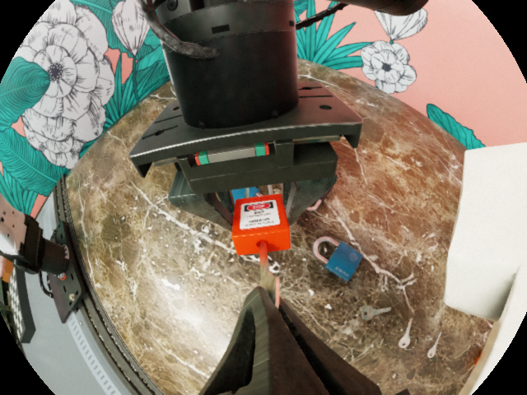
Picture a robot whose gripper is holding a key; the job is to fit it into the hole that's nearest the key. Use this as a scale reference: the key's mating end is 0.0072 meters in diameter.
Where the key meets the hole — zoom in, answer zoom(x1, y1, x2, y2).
zoom(220, 210, 320, 310)
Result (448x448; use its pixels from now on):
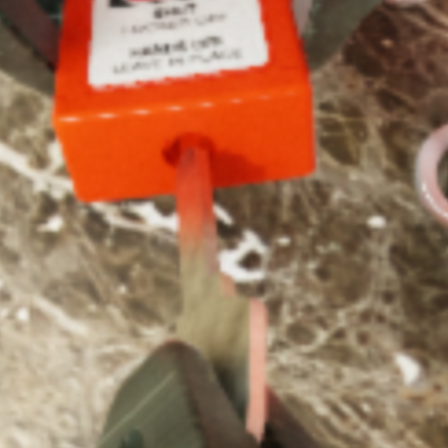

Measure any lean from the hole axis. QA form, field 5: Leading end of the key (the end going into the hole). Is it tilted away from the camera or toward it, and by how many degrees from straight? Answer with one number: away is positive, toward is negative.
6°

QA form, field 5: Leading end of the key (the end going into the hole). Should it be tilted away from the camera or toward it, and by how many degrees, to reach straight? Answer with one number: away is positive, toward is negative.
-6°

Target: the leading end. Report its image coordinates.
[189, 154]

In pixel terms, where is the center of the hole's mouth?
[189, 151]

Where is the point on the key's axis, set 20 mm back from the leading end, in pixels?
[198, 248]

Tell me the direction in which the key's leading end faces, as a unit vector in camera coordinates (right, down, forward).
[-0.06, -0.45, 0.89]

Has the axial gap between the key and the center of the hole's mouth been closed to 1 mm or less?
Yes

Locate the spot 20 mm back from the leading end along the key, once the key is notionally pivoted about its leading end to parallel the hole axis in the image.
[197, 257]

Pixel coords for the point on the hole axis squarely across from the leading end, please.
[189, 155]

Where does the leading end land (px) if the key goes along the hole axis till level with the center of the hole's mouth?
[189, 150]
